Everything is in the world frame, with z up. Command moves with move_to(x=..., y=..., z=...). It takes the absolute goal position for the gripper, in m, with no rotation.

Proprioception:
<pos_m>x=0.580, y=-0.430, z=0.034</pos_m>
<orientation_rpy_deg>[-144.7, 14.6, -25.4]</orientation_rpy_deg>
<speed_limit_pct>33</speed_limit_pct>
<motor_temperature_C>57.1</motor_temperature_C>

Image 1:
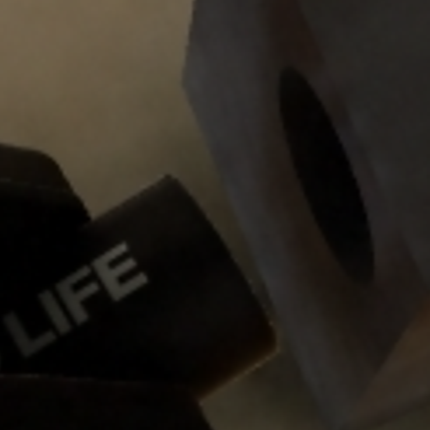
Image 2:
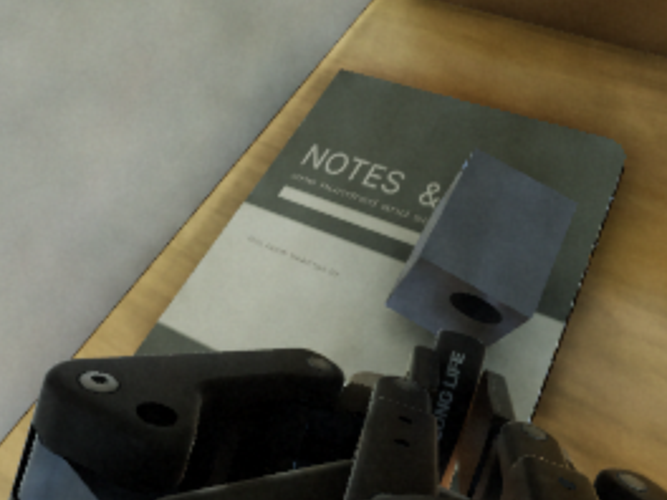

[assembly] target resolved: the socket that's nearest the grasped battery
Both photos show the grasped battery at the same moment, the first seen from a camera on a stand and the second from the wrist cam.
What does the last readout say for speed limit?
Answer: 33%
